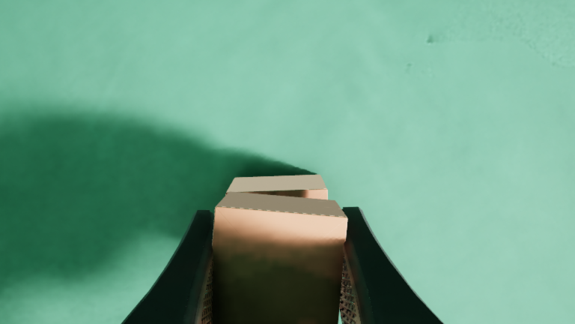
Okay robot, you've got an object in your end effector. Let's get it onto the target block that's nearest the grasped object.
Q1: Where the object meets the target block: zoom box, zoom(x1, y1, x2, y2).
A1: zoom(170, 90, 380, 300)
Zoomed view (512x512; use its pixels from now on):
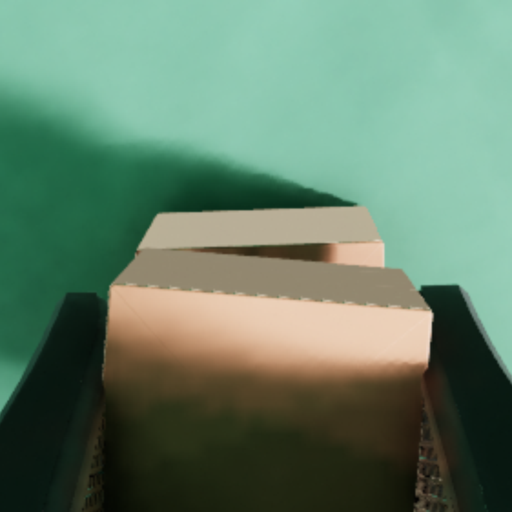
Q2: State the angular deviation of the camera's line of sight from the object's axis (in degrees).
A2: 13°
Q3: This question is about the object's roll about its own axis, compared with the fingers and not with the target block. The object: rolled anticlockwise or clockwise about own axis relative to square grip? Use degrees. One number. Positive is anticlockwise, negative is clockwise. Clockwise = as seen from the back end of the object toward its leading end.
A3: -6
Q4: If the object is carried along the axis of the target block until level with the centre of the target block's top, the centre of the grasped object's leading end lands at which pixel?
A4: [263, 363]
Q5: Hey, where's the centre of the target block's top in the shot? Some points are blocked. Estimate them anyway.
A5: [264, 362]
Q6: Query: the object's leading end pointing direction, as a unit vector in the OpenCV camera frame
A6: [0.00, -0.06, 1.00]
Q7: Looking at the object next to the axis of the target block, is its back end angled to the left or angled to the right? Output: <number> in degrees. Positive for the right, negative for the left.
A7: 0
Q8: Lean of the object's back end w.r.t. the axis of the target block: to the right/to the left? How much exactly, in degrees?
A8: 0°
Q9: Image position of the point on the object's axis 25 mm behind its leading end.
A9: [259, 438]
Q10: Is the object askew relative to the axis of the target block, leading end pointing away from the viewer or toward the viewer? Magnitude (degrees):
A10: Away, 4°
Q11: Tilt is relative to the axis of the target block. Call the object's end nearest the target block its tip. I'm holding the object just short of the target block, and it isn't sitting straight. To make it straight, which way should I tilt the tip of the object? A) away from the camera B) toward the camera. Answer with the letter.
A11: B
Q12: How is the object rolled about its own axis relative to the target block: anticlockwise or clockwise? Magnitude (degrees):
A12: Clockwise, 7°
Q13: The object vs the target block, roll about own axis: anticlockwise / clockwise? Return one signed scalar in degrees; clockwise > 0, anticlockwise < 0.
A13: 7
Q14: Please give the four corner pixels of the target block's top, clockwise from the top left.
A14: [133, 248], [385, 239], [391, 474], [145, 483]
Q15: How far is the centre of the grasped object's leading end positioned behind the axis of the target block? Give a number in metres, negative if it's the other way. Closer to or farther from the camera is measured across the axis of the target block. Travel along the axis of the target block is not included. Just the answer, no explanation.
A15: 0.0000
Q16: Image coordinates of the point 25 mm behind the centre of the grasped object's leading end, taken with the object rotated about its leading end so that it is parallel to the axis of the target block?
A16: [261, 454]
